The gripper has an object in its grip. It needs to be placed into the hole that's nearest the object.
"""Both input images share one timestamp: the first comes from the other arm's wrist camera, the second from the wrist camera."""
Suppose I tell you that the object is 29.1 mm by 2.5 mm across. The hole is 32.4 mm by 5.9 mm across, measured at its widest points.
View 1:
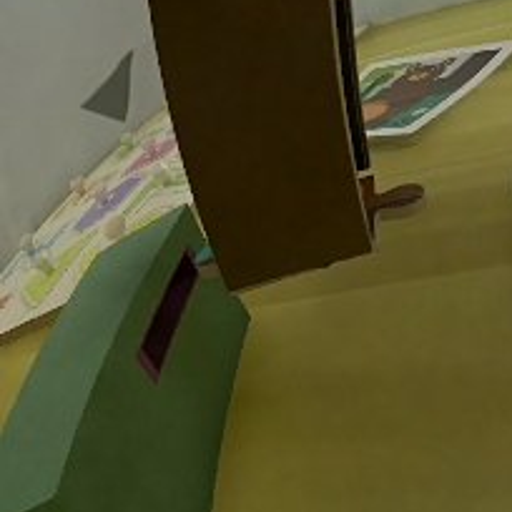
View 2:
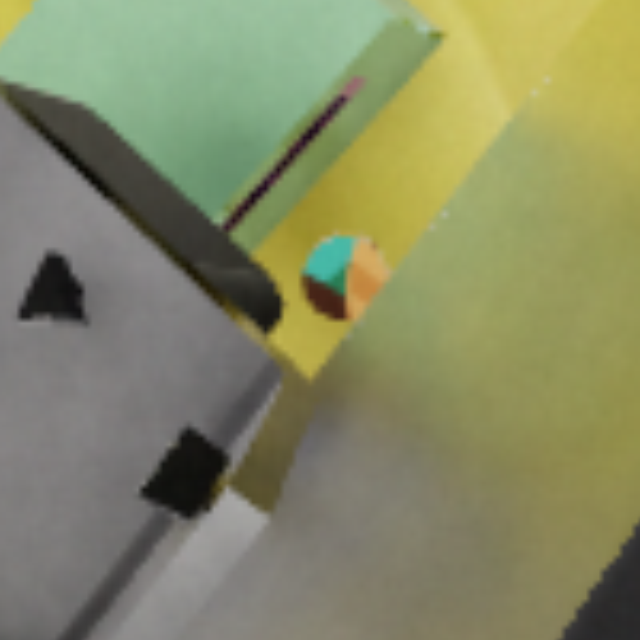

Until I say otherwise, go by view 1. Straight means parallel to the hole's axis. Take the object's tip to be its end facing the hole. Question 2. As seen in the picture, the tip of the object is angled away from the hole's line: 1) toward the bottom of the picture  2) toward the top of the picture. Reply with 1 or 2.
2
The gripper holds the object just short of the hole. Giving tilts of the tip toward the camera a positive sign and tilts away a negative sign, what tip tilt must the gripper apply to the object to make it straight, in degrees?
-8°
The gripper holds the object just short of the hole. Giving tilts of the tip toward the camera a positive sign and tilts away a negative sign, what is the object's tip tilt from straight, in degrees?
+8°
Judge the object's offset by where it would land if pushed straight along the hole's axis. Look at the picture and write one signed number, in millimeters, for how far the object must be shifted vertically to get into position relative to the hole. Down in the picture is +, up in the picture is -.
+5.0 mm
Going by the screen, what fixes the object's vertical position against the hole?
Bring it lower
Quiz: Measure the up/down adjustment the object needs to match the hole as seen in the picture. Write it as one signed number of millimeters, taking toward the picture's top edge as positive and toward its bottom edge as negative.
-5.0 mm
